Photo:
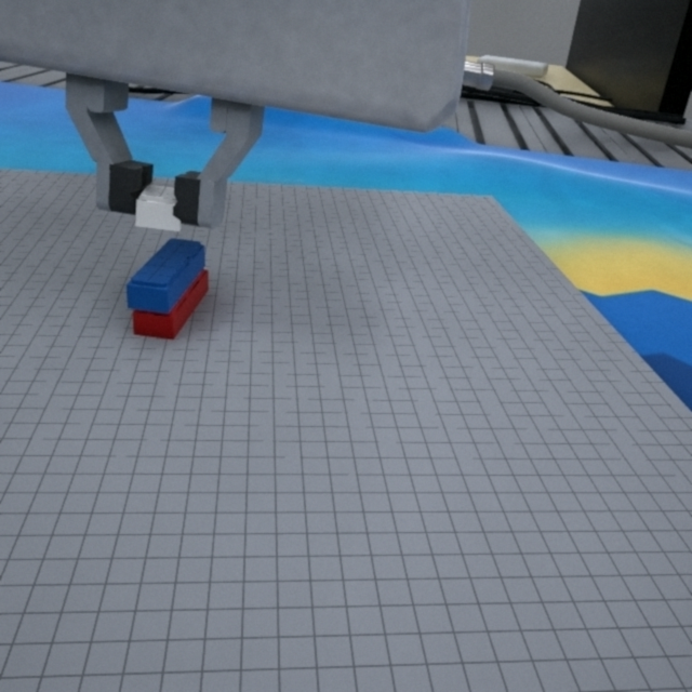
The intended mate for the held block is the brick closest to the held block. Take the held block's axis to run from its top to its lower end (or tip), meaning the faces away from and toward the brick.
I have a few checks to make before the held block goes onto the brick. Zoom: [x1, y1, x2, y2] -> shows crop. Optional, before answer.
[80, 140, 230, 290]
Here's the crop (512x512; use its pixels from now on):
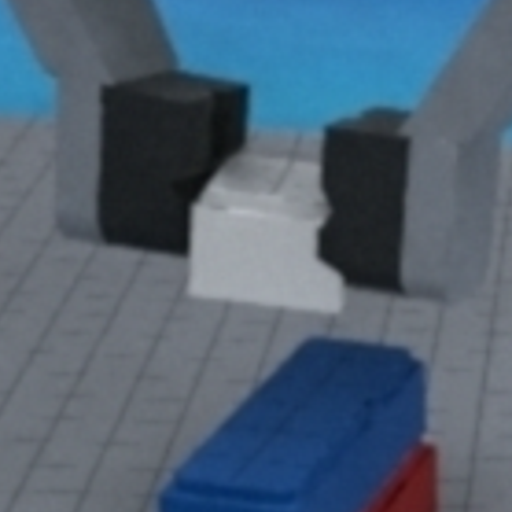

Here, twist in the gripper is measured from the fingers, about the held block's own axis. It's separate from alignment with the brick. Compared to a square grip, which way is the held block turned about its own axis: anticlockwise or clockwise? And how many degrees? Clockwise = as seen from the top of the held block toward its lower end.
Anticlockwise, 14 degrees

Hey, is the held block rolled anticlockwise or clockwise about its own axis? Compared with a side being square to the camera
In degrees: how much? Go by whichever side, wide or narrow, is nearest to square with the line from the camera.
Clockwise, 6 degrees

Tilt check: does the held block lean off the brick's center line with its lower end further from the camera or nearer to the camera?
Nearer

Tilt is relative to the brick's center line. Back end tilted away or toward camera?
away

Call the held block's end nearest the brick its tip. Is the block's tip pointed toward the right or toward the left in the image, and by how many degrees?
Toward the left, 5°

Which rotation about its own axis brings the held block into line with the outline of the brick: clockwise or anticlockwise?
Clockwise

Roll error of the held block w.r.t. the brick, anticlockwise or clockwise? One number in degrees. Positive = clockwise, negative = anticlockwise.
-13

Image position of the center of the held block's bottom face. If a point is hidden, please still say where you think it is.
(276, 280)

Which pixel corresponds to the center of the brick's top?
(299, 406)

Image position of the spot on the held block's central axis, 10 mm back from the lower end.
(282, 191)

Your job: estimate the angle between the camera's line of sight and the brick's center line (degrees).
68 degrees

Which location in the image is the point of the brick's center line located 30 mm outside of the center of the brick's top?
(290, 151)

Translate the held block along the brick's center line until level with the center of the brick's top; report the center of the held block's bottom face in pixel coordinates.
(282, 414)

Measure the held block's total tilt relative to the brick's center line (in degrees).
8 degrees
